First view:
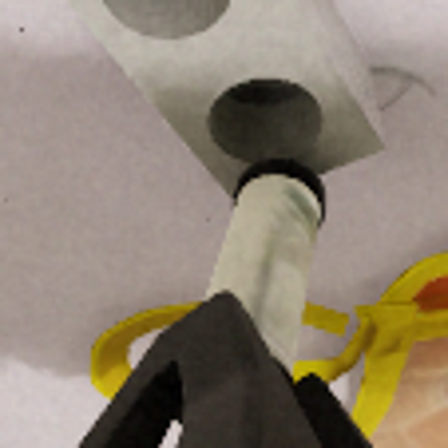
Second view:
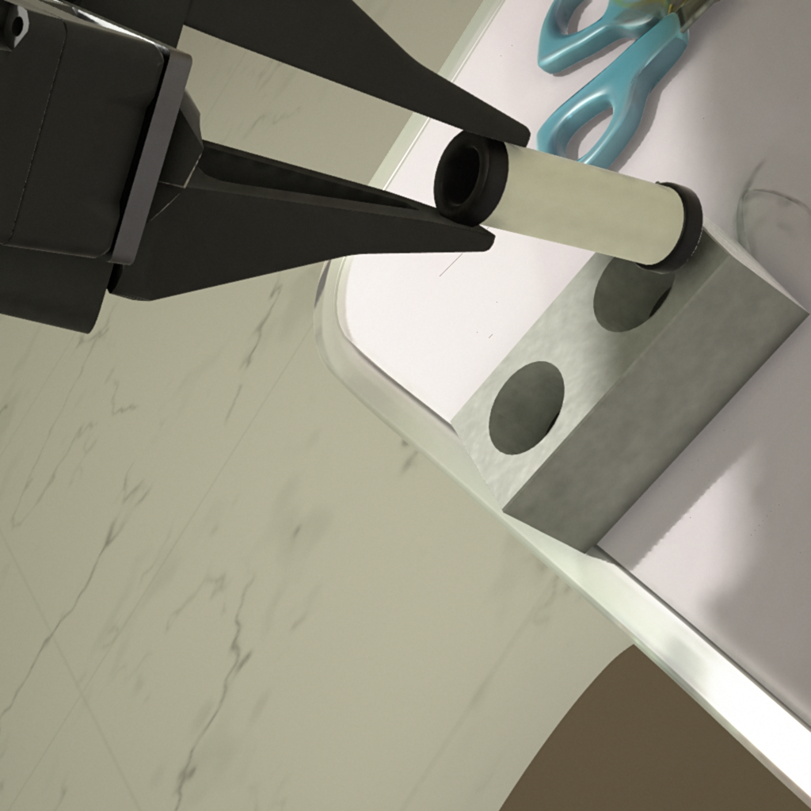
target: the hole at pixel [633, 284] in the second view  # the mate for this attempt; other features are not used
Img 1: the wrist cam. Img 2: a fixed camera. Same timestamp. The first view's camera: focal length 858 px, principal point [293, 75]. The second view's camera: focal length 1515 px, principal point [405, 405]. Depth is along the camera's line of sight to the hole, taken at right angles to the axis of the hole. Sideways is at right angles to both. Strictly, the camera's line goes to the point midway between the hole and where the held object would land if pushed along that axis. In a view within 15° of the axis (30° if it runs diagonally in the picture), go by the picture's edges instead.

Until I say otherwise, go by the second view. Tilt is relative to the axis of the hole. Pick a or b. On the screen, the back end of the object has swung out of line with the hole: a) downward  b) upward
a
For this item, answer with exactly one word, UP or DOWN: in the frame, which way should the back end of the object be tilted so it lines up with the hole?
UP
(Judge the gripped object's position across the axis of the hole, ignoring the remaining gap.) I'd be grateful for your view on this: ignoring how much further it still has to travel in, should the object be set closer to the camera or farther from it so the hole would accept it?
farther
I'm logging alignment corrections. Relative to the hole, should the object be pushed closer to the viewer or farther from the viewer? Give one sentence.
It should be pushed farther from the viewer.
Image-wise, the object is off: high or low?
High
